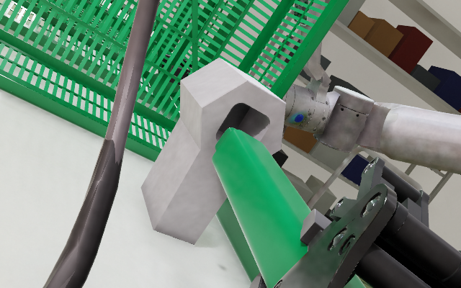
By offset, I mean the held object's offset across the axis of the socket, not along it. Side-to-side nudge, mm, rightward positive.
8.2 mm

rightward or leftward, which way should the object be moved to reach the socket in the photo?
rightward

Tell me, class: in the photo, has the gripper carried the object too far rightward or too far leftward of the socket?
It has carried it too far leftward.

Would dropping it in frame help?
No

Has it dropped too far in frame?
Yes

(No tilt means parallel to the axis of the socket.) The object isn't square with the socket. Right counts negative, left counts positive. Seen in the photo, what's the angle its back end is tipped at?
5°

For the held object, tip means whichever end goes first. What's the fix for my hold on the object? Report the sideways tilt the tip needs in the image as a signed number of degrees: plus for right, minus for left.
-5°
